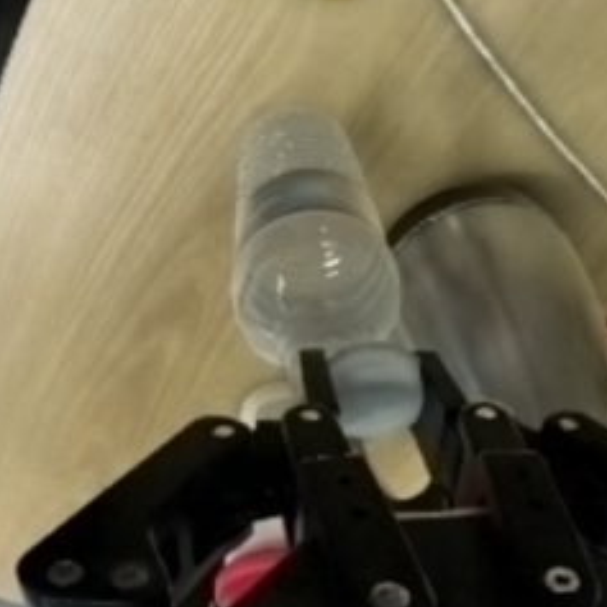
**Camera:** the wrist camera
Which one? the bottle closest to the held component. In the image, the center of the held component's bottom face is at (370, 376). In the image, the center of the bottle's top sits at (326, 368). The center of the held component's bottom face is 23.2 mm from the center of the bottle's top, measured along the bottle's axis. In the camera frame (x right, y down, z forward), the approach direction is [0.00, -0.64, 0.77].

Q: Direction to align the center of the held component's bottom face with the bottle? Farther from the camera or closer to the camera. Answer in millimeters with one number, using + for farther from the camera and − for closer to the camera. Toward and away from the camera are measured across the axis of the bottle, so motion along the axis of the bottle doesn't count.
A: 16
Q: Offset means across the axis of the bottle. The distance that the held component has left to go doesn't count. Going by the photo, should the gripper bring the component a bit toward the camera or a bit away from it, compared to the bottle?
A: A bit away from the camera, 16 mm.
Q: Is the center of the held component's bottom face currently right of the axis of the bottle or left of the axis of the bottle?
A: Right
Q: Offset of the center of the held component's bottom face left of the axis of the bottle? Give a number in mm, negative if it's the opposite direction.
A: -13
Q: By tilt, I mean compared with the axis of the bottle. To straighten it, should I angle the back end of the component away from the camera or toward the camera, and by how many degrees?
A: Toward the camera, 8 degrees
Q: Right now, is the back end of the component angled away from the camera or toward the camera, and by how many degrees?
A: Away from the camera, 8 degrees
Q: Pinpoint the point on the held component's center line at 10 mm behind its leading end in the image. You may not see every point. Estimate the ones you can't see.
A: (374, 405)
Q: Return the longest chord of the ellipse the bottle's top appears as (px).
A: 78
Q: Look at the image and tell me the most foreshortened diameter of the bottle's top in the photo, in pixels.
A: 57
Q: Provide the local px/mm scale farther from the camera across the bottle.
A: 2.3
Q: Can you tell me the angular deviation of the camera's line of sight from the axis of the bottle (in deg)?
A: 43
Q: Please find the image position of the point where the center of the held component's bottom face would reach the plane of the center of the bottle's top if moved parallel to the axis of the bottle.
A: (359, 324)
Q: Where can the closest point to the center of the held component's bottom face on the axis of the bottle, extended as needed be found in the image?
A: (333, 421)
